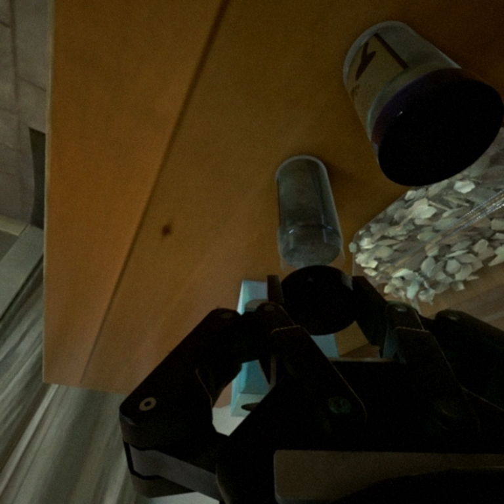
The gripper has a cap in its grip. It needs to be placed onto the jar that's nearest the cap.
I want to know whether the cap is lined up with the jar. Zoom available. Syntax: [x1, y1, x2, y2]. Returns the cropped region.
[260, 220, 390, 350]
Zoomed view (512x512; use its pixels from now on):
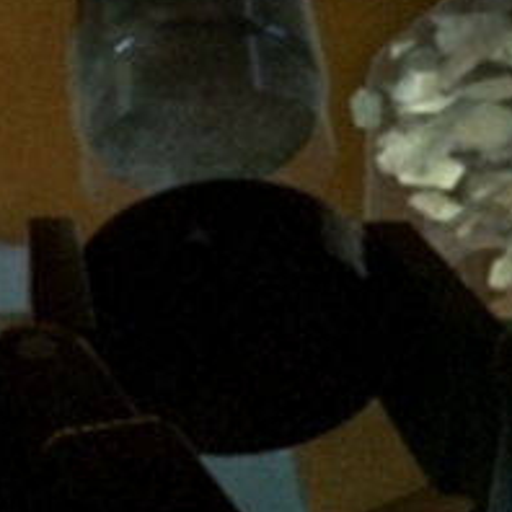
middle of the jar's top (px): (201, 129)
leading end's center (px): (220, 292)
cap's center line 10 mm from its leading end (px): (228, 344)
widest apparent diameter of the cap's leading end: 310 px
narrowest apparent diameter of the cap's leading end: 213 px
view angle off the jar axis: 51 deg
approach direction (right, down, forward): [0.02, -0.77, 0.64]
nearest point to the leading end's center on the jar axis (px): (223, 284)
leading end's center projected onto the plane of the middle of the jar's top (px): (199, 138)
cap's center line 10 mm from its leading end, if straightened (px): (229, 353)

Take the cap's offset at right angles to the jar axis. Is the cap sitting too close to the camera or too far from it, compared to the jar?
Too far

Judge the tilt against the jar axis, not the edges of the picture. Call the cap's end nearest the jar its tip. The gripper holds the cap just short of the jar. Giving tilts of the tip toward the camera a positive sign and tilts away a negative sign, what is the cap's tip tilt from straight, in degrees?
-13°

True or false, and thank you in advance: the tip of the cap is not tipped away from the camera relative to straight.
False
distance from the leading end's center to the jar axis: 2.2 mm
